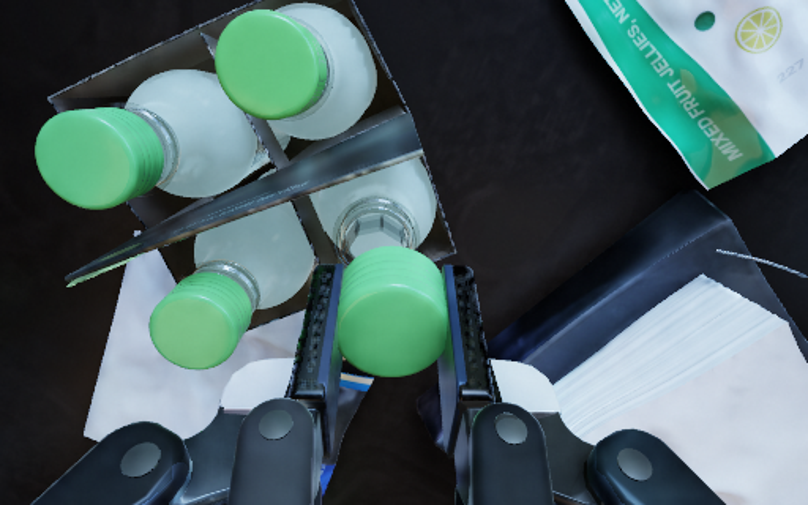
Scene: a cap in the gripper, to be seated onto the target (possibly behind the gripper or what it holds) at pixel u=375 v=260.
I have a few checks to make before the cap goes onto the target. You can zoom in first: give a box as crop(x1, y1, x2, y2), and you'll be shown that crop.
crop(320, 200, 510, 390)
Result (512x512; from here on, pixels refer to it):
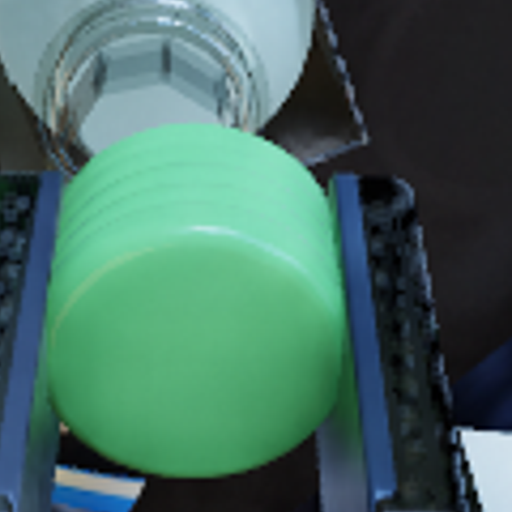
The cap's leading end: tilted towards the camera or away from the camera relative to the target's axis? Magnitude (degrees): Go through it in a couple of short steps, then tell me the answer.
If it were straight, the cap would be seen about 23° from end-on
It's seen about 33° from end-on
Its back end leans 33 - 23 = 10° away from the camera, so its leading end points towards the camera
=> towards, 10°
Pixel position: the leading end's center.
(193, 242)
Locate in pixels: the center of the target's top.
(149, 163)
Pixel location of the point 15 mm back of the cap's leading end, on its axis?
(192, 344)
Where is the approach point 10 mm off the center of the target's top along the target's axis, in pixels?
(147, 197)
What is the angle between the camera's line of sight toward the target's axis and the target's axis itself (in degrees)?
20°
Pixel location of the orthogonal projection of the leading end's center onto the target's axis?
(145, 240)
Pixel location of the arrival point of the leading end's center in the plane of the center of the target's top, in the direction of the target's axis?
(190, 164)
